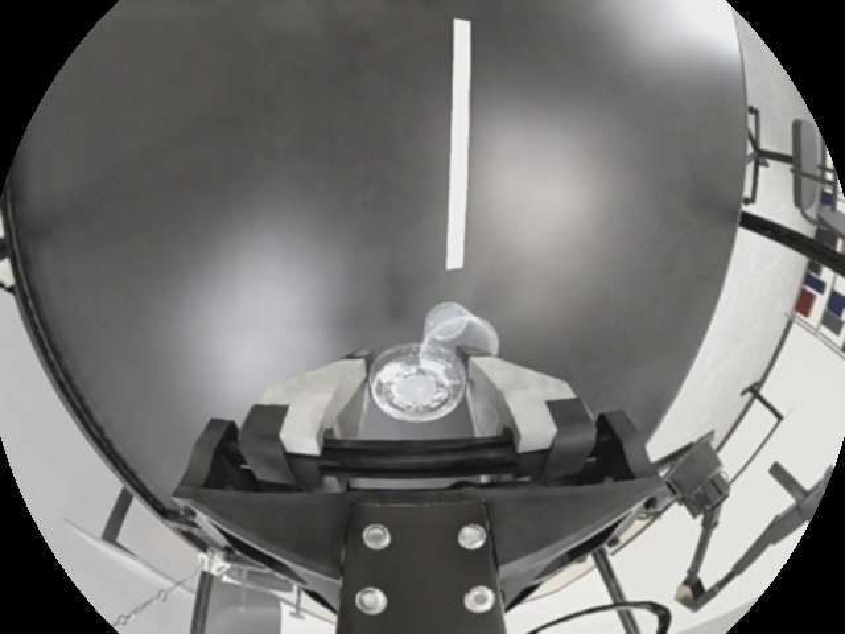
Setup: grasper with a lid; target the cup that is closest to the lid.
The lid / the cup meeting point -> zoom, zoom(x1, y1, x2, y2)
zoom(280, 200, 590, 510)
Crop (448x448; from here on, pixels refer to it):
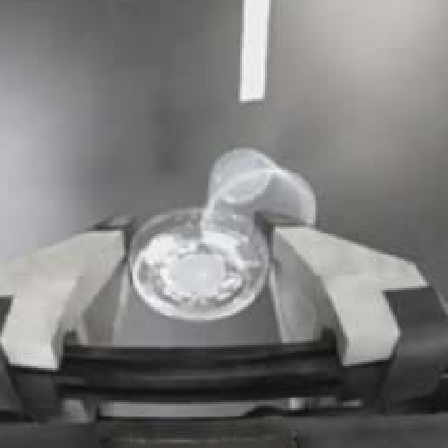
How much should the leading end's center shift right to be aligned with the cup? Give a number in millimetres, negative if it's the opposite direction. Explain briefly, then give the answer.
Leading end at [198, 263], cup at [260, 221]
Gap along the axis ≈ 15.3 mm
Pushed straight on, it lands at [193, 236]
Its miss has a component of 68.4 px left
Scale that way ≈ 2.75 px/mm
Offset = 68.4 / 2.75 = 24.9 mm
Answer: 24.9
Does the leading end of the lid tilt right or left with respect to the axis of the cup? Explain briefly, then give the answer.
Leading end at [198, 263]
10 mm back along its center line: [199, 284]
If it were straight, that would be at [202, 283]
The difference has a component of 3.8 px left
At about 3.14 px/mm, that's 3.8 / 3.14 = 1.2 mm
Its tail end leans asin(1.2 / 10) = 7° that way, so its leading end points right
Answer: Right
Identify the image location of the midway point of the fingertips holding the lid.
[197, 218]
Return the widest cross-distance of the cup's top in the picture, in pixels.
118 px
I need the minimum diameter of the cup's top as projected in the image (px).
94 px
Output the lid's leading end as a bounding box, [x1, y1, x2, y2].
[128, 206, 268, 309]
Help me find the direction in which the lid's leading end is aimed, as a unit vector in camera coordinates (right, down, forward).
[-0.02, -0.51, 0.86]
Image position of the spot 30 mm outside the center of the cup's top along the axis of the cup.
[283, 275]
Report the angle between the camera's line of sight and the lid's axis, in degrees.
43°
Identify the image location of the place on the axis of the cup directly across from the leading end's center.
[271, 247]
